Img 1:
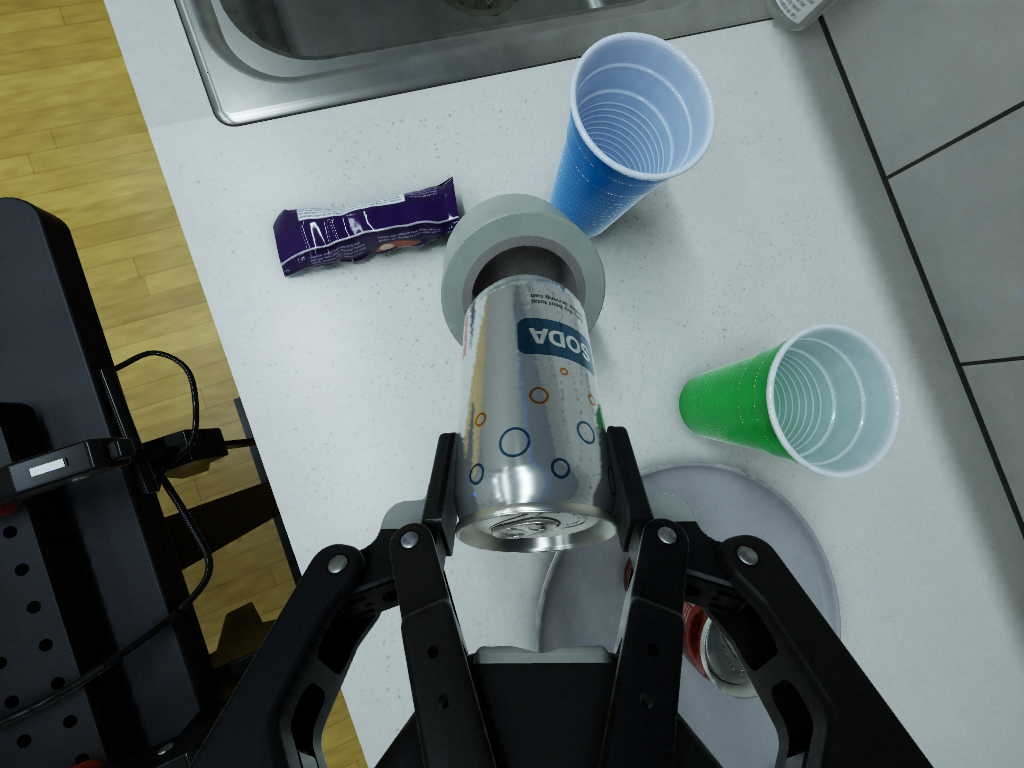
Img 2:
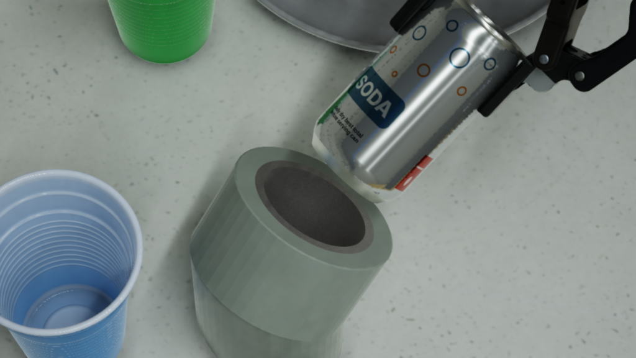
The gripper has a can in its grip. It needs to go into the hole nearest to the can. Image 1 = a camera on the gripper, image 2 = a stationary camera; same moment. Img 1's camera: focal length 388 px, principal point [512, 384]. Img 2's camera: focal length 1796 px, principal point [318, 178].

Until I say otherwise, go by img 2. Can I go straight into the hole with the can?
No. Swing the can's rear end 9.5 degrees left and 19.0 degrees toward the camera, pivoting on its leading end. Move the can 3.2 mm left and 8.1 mm away from the camera. Then guide it straight in.
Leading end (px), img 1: [523, 311]
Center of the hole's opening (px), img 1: [524, 300]
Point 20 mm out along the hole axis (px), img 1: [530, 315]
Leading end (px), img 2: [344, 172]
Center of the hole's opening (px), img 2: [315, 206]
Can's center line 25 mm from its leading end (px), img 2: [378, 136]
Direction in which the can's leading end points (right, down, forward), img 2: [-0.67, 0.72, 0.17]
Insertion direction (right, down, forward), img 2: [-0.48, 0.73, 0.48]
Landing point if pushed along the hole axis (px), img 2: [316, 216]
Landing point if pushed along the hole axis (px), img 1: [516, 288]

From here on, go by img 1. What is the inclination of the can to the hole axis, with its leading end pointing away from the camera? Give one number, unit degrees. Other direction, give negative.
-18.0
